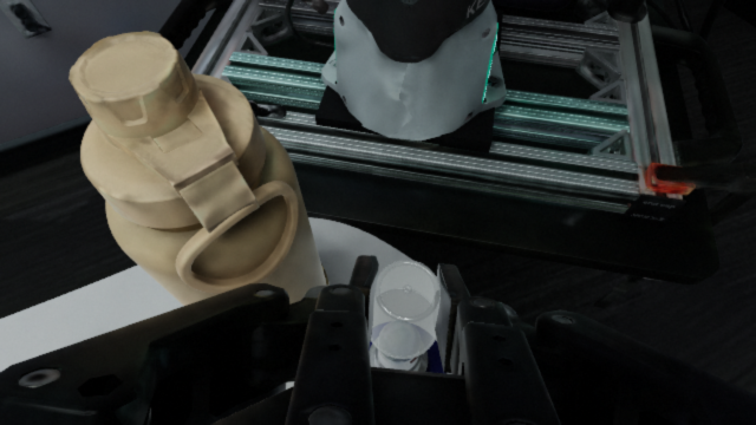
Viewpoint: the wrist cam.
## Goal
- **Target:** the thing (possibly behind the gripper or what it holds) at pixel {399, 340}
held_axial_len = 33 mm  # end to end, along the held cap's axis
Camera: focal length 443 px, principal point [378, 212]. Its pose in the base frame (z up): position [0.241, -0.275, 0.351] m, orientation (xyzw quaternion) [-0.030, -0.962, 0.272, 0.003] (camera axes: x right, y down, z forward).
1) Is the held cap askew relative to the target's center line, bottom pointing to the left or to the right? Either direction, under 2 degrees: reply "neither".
neither
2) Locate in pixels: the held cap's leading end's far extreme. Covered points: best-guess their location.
[406, 288]
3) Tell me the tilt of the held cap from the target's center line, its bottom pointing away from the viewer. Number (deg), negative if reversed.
0
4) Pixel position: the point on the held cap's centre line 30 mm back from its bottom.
[406, 292]
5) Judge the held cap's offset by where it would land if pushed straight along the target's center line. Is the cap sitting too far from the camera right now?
Yes
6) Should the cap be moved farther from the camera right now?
No
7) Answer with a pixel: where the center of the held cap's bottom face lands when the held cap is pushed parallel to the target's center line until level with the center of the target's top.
[400, 336]
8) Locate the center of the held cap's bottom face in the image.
[402, 322]
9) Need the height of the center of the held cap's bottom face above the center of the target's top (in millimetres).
18.3 mm
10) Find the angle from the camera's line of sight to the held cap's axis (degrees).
18 degrees
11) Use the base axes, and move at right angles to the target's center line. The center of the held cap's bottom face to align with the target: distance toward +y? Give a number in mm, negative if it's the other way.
1.8
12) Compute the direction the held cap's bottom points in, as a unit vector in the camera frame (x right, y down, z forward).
[-0.01, 0.52, 0.85]
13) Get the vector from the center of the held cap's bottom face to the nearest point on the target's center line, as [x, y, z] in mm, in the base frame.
[0.5, 1.8, 0.0]
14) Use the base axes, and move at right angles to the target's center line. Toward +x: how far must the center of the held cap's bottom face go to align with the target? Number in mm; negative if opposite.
0.5
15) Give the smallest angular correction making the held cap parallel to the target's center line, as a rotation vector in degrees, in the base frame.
[0, 1, 0]
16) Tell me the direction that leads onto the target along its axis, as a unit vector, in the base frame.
[0.00, 0.00, -1.00]
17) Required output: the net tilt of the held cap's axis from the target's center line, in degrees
1 degree
